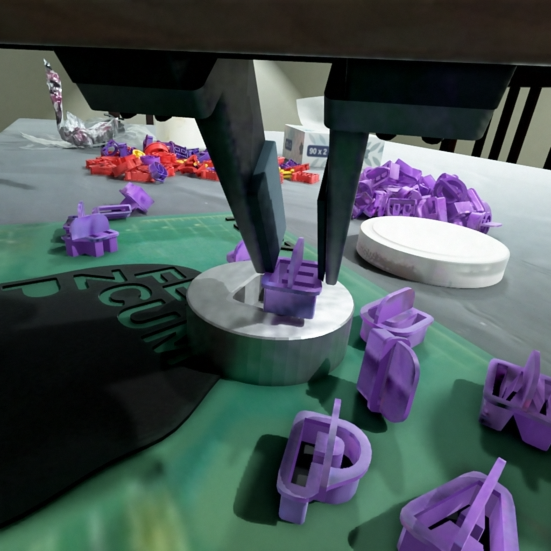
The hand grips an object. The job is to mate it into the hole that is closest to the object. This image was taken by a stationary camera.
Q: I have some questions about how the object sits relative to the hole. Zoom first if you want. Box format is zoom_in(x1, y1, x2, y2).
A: zoom_in(180, 190, 410, 420)
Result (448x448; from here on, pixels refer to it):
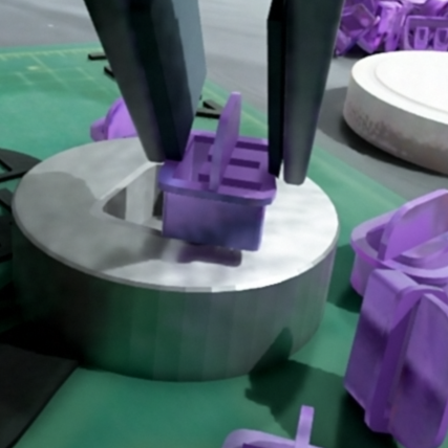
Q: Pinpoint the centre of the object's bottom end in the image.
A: (219, 214)
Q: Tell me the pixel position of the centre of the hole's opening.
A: (177, 197)
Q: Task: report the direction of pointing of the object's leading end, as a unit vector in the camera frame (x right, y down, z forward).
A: [-0.07, 0.90, 0.42]
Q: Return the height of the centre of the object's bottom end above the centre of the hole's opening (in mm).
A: 4 mm
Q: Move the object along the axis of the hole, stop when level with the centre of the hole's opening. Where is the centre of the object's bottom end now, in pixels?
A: (217, 231)
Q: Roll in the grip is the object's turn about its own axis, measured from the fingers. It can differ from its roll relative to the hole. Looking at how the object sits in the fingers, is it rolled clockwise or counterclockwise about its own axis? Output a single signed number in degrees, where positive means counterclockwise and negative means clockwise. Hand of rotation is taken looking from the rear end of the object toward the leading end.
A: 3
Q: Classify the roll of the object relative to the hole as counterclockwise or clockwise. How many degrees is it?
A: counterclockwise, 11°
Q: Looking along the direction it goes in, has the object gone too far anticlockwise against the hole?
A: Yes
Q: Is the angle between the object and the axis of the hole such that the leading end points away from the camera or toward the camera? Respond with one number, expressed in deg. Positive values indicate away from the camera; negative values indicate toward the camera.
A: 1
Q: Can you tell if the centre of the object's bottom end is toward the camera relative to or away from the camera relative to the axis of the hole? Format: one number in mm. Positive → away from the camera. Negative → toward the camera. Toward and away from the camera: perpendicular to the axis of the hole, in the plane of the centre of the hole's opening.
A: -13
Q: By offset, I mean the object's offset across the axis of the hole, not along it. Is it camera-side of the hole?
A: Yes.
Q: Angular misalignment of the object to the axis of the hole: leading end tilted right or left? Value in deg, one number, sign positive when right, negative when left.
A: 1
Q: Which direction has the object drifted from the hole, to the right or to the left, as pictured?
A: It has drifted to the right.
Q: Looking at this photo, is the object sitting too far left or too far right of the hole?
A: It's sitting too far right.
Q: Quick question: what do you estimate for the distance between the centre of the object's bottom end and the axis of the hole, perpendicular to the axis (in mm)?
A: 16 mm
